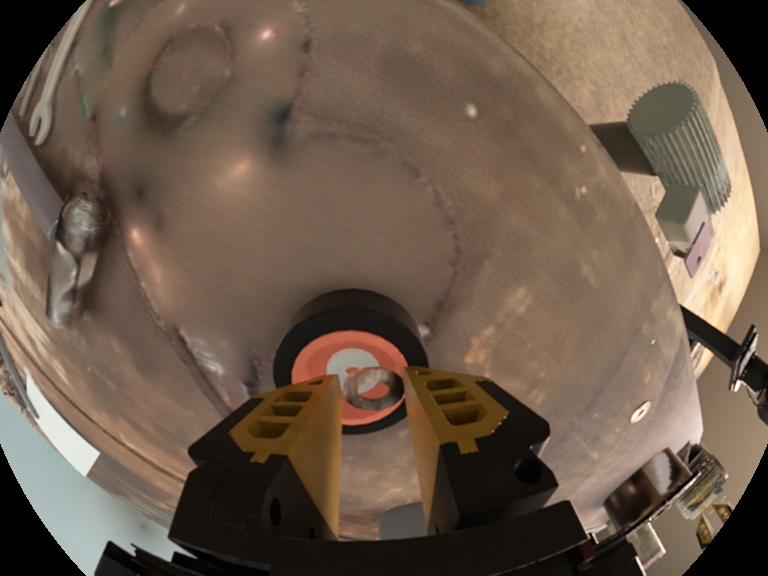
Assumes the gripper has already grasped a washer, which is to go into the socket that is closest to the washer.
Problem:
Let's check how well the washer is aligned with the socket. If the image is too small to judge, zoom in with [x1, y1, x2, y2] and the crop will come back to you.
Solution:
[230, 250, 510, 530]
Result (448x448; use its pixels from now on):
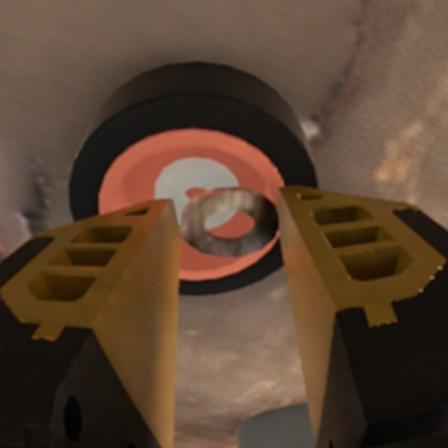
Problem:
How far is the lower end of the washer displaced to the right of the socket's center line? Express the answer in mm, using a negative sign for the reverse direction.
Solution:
9.6
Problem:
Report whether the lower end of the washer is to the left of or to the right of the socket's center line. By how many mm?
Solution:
right, 9.6 mm
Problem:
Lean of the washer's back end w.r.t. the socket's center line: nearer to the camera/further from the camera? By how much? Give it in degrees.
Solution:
further, 5 degrees
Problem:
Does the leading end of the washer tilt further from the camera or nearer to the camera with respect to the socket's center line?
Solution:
nearer
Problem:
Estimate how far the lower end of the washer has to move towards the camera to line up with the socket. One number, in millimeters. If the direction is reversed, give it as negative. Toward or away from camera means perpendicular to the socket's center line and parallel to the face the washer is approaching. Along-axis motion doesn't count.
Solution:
0.7
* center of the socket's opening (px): (193, 216)
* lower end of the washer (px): (229, 221)
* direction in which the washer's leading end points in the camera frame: [-0.05, -0.46, 0.89]
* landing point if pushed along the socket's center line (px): (229, 218)
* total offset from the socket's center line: 9.6 mm
